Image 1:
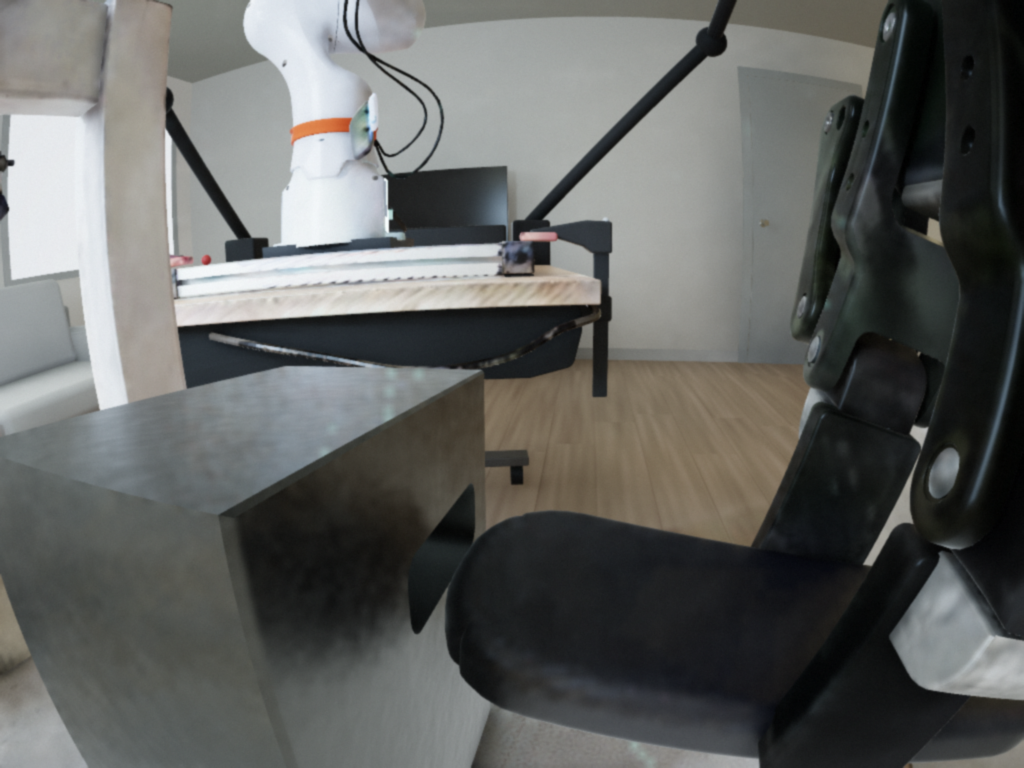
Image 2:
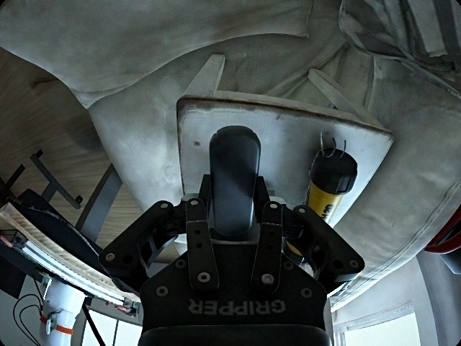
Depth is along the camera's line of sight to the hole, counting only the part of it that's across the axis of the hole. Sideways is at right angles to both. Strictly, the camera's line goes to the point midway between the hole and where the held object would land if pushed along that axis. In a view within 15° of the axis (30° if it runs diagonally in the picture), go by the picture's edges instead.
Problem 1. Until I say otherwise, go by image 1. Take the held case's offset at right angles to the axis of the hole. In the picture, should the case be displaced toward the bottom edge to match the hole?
No

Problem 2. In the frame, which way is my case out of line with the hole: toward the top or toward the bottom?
bottom

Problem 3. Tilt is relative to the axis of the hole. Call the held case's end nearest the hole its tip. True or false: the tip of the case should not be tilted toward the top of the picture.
True

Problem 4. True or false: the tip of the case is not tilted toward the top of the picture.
False

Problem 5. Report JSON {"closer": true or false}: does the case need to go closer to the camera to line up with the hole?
{"closer": false}
